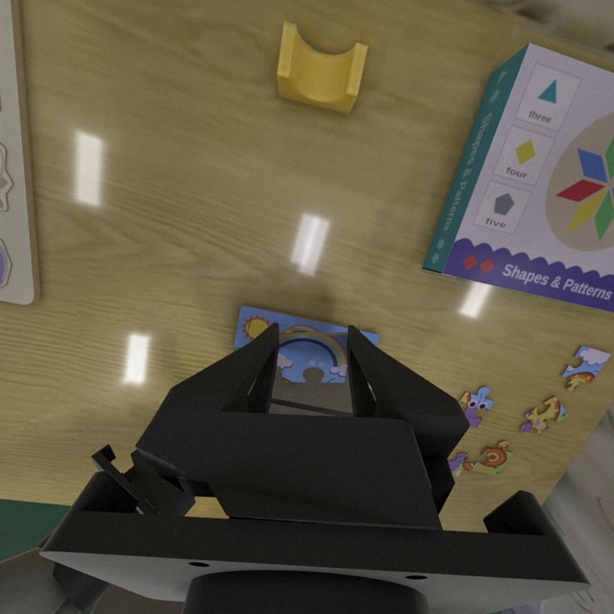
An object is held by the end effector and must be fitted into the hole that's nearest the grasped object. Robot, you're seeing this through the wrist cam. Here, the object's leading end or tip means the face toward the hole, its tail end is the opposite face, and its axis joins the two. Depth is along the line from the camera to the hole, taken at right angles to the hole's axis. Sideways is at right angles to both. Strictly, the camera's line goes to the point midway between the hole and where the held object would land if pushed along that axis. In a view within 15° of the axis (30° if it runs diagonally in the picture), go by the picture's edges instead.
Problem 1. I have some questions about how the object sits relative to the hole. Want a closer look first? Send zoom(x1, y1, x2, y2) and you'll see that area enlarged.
zoom(200, 310, 390, 500)
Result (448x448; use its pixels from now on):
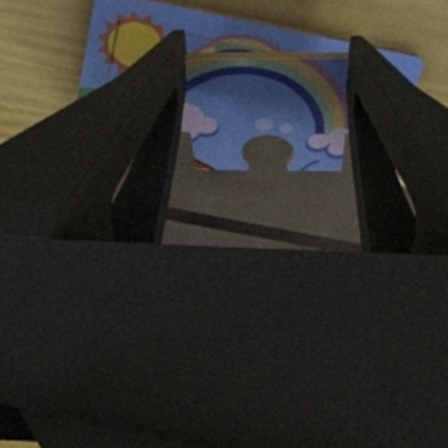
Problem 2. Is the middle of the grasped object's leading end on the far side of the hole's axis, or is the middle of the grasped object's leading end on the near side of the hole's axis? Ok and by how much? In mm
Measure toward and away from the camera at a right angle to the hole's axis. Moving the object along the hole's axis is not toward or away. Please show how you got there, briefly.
Leading end at (268, 167), hole at (261, 231)
Gap along the axis ≈ 26.0 mm
Pushed straight in, it lands at (245, 219)
Its miss has a component of 3.4 px to the far side
Scale that way ≈ 2.71 px/mm
Offset = 3.4 / 2.71 = 1.3 mm
So: far side, 1.3 mm
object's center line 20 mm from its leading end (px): (267, 118)
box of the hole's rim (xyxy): [141, 202, 374, 259]
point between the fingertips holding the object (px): (266, 51)
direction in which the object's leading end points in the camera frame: [0.03, 0.84, 0.55]
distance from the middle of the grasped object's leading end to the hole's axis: 5.9 mm
